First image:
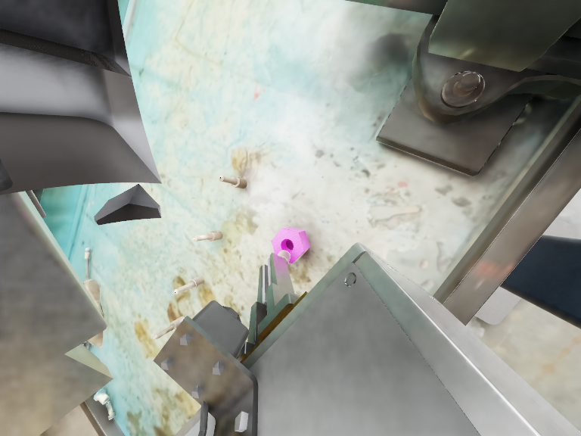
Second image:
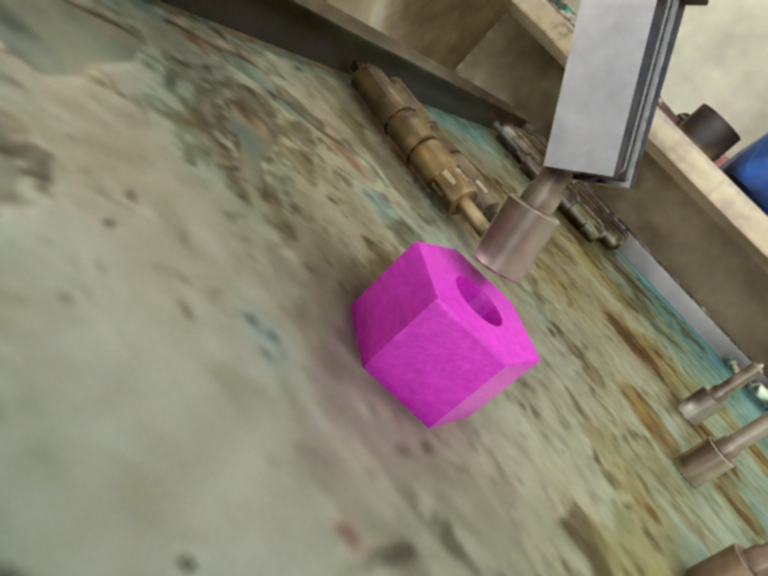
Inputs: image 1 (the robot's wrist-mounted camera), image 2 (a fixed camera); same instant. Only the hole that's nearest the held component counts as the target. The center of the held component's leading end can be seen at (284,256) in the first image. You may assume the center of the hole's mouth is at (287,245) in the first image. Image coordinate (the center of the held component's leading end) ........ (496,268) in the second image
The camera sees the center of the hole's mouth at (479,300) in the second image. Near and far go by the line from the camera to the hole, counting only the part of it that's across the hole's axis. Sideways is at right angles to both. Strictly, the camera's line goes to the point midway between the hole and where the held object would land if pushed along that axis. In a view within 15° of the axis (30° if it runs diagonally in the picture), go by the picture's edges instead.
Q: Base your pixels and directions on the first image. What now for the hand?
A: Tilt the held component's tail end 14° toward the top of the picture and 6° away from the viewer, pivoting on its leading end. Move the held component 8.4 mm toward the top of the picture and 5.9 mm toward the viewer. Then guide it straight in.
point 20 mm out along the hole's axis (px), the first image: (279,249)
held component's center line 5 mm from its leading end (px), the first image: (283,257)
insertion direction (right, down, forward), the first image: [0.35, -0.03, 0.94]
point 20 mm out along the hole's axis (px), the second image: (544,243)
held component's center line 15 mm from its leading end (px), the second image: (529,215)
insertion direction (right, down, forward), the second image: [-0.66, 0.64, 0.40]
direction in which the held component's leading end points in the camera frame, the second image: [-0.48, 0.83, 0.29]
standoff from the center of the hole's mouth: 5.7 mm
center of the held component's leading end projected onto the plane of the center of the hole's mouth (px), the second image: (479,283)
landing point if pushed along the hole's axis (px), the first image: (286,254)
